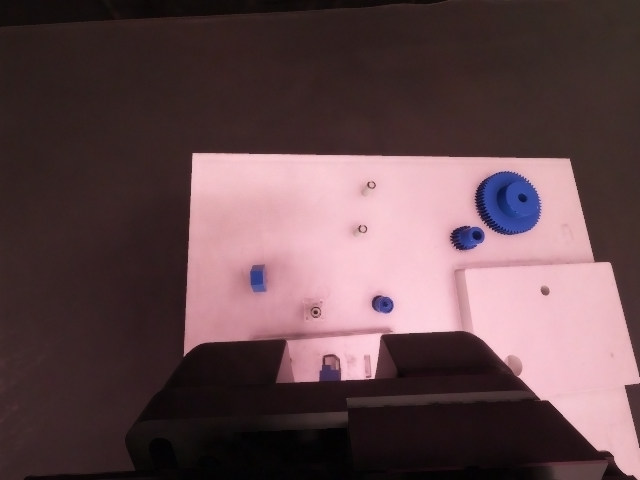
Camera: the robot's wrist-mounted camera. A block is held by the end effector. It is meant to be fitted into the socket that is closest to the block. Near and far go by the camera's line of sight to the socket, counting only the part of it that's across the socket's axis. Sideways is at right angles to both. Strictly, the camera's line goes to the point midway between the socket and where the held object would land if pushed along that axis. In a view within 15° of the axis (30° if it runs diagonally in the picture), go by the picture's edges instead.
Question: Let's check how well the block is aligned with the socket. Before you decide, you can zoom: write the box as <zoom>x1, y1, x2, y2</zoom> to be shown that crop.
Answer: <zoom>270, 320, 370, 420</zoom>
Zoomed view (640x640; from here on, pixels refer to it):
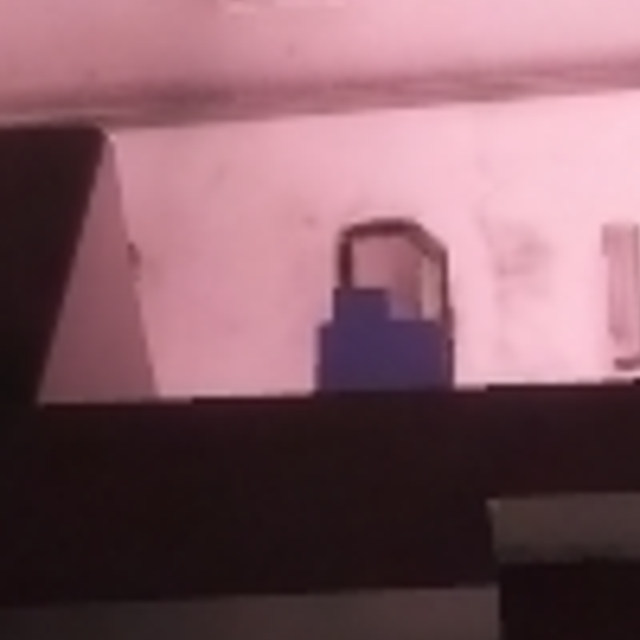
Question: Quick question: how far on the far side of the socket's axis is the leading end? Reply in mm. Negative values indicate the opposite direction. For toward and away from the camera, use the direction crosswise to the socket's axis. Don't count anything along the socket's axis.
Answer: -6.3
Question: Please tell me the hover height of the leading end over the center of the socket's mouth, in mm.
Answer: 27.6 mm
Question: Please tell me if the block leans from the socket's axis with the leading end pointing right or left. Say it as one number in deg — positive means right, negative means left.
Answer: 9
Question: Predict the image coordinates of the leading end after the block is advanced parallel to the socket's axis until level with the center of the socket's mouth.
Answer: (344, 283)
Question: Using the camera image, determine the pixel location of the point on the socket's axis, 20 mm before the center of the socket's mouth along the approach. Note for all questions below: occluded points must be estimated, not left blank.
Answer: (427, 383)
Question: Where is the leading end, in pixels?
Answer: (379, 373)
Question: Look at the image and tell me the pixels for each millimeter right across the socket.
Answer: 8.4
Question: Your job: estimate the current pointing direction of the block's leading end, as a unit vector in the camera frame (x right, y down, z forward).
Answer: [0.00, 0.05, 1.00]
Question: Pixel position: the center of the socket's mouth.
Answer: (396, 317)
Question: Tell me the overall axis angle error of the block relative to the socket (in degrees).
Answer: 10°
